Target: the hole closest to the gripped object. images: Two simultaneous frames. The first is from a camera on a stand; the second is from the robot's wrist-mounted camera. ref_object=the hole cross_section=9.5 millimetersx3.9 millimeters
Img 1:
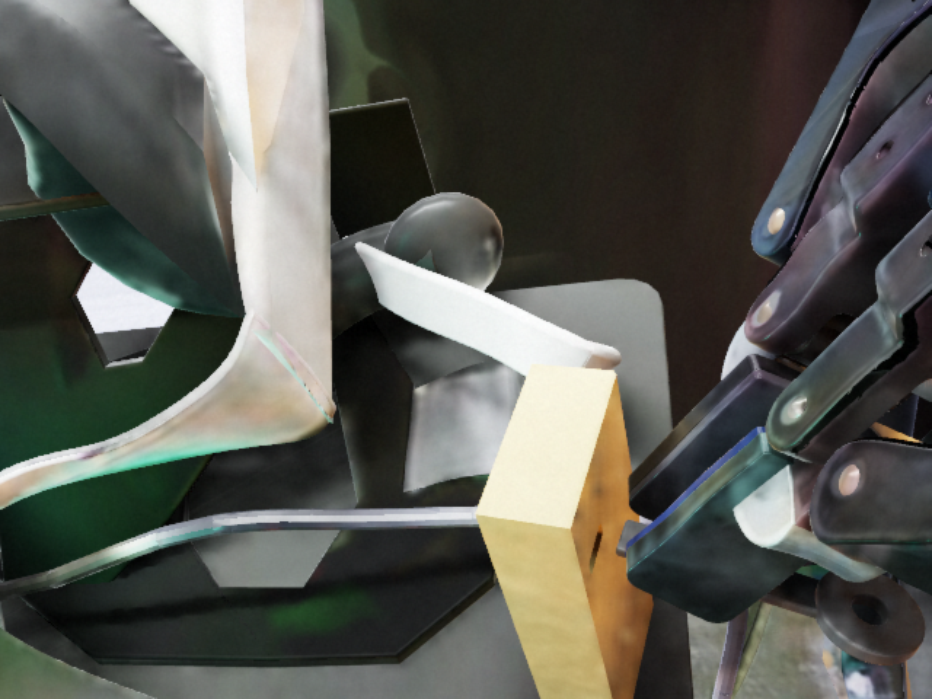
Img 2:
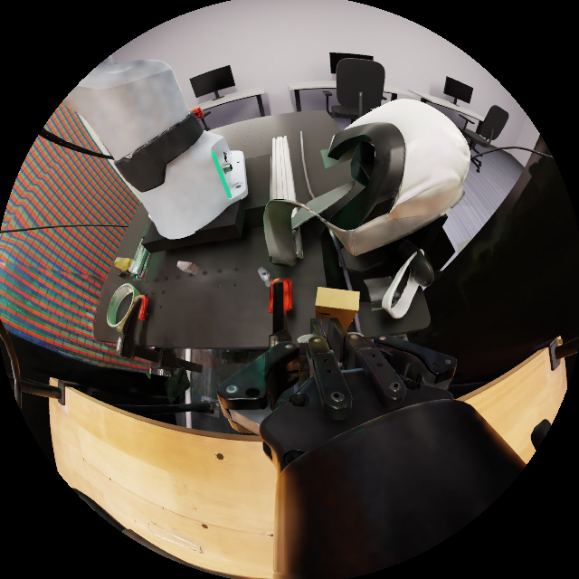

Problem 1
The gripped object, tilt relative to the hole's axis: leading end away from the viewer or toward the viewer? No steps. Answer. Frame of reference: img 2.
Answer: Toward

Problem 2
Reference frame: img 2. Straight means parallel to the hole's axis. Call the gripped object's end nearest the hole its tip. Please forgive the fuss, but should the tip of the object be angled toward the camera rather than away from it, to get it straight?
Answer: No

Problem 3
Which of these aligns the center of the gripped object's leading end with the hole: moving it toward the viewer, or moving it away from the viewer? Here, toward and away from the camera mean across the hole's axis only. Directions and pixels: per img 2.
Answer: Away

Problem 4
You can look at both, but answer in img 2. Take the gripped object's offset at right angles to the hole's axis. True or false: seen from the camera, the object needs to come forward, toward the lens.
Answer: False

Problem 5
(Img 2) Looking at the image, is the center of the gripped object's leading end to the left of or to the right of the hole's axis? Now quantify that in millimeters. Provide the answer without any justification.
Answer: Right, 2.3 mm

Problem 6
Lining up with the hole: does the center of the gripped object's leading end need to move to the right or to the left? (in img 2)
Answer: Left

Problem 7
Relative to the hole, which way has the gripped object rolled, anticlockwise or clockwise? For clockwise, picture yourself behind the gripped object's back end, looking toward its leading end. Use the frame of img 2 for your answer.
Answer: Clockwise

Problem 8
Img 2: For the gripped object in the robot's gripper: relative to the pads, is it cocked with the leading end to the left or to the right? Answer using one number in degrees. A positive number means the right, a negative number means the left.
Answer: 14

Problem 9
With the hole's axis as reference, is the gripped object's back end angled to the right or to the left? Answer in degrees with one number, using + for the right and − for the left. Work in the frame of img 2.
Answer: -3
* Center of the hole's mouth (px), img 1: [595, 548]
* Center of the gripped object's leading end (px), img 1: [620, 536]
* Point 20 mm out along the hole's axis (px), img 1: [706, 565]
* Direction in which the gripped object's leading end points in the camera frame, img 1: [-0.94, -0.27, 0.23]
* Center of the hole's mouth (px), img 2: [324, 313]
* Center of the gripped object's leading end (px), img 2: [326, 318]
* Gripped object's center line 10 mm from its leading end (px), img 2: [324, 329]
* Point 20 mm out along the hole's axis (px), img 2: [321, 335]
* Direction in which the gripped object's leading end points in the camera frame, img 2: [0.20, -0.96, 0.18]
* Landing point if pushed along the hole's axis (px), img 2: [327, 313]
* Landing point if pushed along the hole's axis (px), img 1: [597, 532]

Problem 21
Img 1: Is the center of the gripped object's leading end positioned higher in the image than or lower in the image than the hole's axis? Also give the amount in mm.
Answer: Higher, 2.9 mm

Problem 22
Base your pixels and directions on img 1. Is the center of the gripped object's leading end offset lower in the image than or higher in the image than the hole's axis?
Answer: Higher
